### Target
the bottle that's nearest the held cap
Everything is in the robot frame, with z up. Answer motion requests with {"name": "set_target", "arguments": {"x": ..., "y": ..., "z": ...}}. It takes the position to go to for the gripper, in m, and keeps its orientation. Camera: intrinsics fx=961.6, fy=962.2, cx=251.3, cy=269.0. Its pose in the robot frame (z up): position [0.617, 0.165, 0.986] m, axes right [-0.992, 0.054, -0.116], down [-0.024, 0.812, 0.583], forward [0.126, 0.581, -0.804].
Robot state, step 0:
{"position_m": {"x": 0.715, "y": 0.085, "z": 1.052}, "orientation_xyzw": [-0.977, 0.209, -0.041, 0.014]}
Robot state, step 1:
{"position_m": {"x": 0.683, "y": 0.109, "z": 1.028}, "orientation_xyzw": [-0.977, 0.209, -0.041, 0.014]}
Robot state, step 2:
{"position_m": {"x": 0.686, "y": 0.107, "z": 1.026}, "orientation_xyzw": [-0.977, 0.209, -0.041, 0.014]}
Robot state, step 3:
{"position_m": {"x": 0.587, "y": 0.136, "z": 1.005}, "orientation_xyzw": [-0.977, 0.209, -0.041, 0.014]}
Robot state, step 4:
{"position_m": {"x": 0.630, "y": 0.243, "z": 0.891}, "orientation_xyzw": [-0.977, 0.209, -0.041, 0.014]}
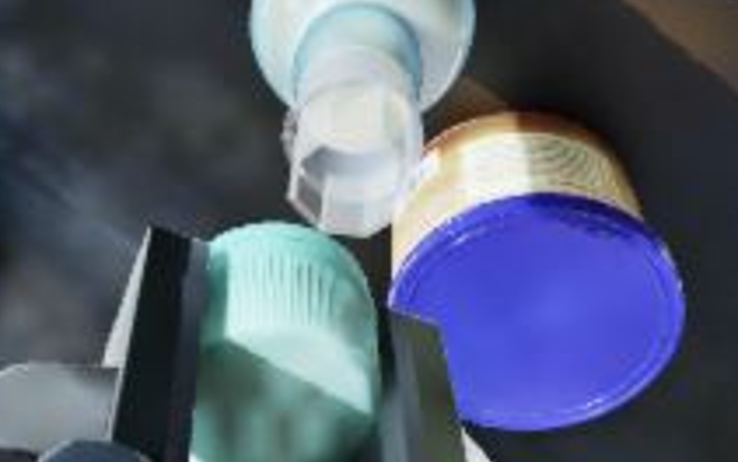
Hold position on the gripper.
{"name": "set_target", "arguments": {"x": 0.630, "y": 0.243, "z": 0.891}}
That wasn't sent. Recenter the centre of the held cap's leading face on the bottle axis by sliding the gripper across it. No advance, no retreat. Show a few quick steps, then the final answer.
Now at {"x": 0.630, "y": 0.243, "z": 0.891}
Move by {"x": -0.009, "y": 0.003, "z": 0.000}
x: 0.630 - 0.009 = 0.621
y: 0.243 + 0.003 = 0.246
z: 0.891 + 0.000 = 0.891
Answer: {"name": "set_target", "arguments": {"x": 0.621, "y": 0.246, "z": 0.891}}
